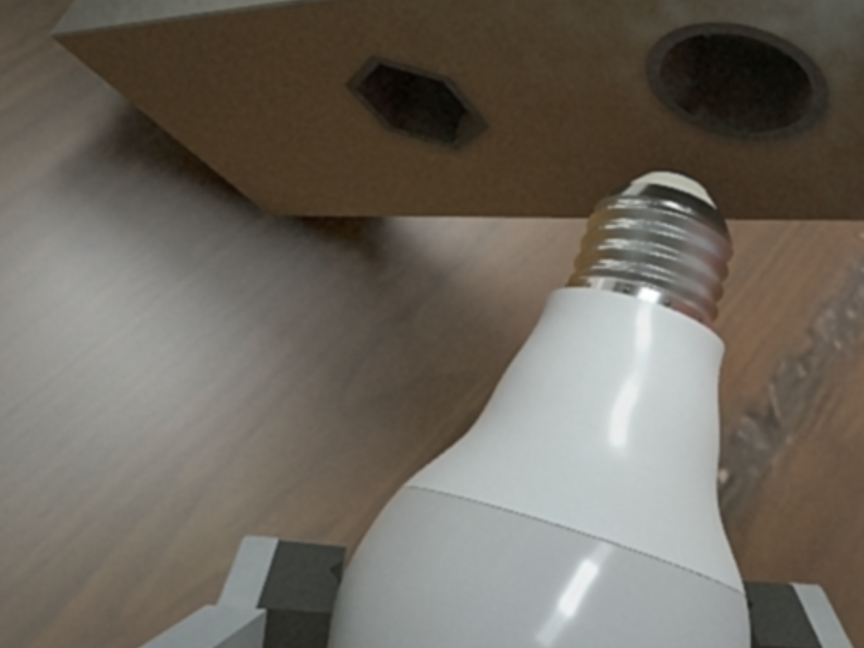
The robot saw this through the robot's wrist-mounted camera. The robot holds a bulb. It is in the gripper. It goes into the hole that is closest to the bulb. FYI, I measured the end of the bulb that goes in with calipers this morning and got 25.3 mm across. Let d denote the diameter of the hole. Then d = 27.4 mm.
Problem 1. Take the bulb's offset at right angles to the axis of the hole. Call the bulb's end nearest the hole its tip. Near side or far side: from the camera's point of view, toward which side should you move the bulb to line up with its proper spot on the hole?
Near side
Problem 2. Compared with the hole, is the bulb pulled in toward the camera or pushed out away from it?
Pushed out
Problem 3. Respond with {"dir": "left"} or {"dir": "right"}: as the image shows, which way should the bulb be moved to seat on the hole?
{"dir": "right"}
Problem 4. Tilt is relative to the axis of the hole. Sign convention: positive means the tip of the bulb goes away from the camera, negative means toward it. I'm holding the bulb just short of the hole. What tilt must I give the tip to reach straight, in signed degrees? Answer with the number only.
6.1
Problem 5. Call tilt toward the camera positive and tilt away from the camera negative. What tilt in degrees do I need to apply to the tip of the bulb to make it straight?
-6.1°
